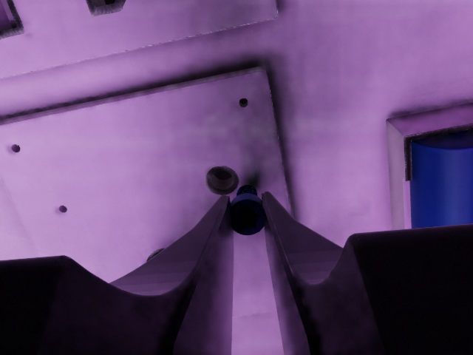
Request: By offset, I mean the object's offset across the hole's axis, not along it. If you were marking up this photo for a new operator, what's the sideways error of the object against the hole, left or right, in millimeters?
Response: Right, 10 mm

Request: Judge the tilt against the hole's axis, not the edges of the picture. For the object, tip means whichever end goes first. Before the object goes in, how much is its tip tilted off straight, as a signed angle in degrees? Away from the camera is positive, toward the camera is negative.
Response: +12°

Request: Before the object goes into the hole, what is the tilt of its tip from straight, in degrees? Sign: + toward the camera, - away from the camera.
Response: -12°

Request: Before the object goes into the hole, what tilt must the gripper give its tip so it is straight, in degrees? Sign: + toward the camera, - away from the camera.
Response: +12°

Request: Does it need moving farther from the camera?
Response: No.
